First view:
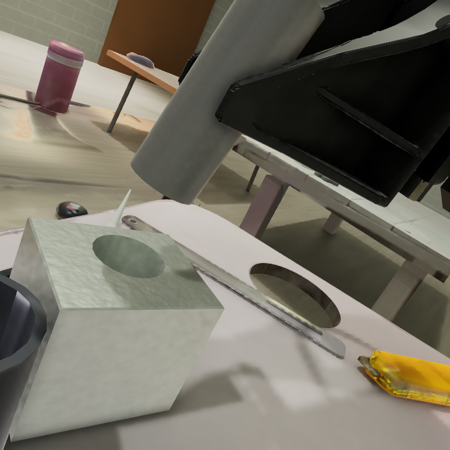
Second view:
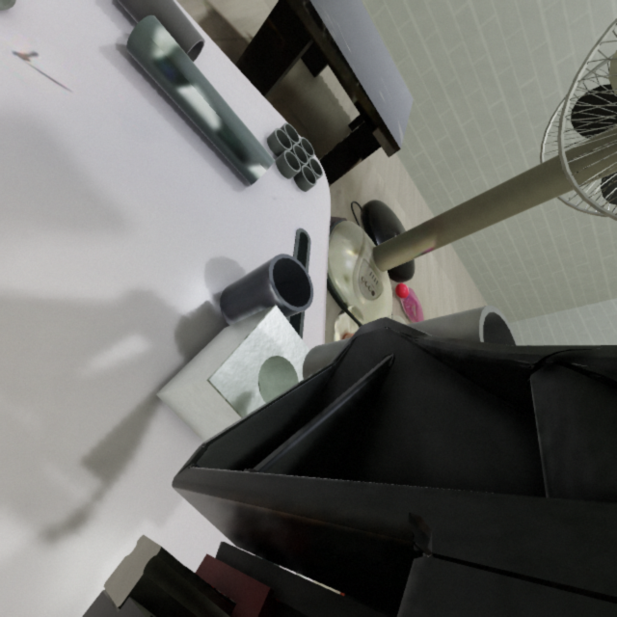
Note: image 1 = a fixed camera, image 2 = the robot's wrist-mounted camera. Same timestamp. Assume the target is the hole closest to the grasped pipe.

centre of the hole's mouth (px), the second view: (279, 382)
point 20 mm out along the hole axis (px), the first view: (148, 212)
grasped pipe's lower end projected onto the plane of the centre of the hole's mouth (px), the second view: (278, 382)
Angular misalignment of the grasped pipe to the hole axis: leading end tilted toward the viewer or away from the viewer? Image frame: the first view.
toward
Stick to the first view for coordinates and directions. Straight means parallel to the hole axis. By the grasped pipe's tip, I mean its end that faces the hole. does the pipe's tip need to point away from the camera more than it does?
yes
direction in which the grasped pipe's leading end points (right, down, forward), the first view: [-0.58, 0.77, 0.26]
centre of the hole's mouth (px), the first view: (129, 255)
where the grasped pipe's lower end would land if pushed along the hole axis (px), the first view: (131, 255)
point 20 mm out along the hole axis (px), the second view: (306, 376)
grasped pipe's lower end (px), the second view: (325, 372)
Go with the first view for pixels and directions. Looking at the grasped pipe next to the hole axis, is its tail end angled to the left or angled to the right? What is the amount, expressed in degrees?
11 degrees right
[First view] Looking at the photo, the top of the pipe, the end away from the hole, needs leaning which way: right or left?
left
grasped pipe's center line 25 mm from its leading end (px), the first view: (201, 125)
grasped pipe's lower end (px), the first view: (162, 182)
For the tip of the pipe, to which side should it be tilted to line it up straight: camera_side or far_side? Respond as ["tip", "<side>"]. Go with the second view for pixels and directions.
["tip", "camera_side"]
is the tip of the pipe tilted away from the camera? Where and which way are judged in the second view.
yes
